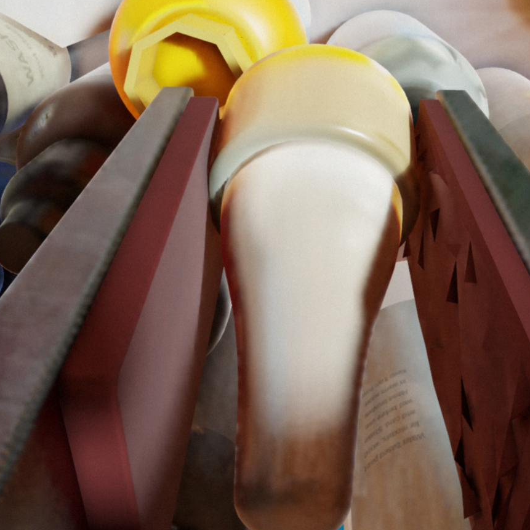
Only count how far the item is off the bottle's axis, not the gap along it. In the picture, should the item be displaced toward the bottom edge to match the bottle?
No
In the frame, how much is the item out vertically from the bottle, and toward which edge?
1.9 mm, toward the bottom edge
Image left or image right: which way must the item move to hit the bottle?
Image left
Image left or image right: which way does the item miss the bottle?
Image right
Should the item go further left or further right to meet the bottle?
left
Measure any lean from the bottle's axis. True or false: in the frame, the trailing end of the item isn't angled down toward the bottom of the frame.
False
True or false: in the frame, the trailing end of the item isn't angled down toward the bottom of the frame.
False
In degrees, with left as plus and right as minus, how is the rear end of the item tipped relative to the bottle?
+2°
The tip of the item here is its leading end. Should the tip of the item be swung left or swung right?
It should be swung left.
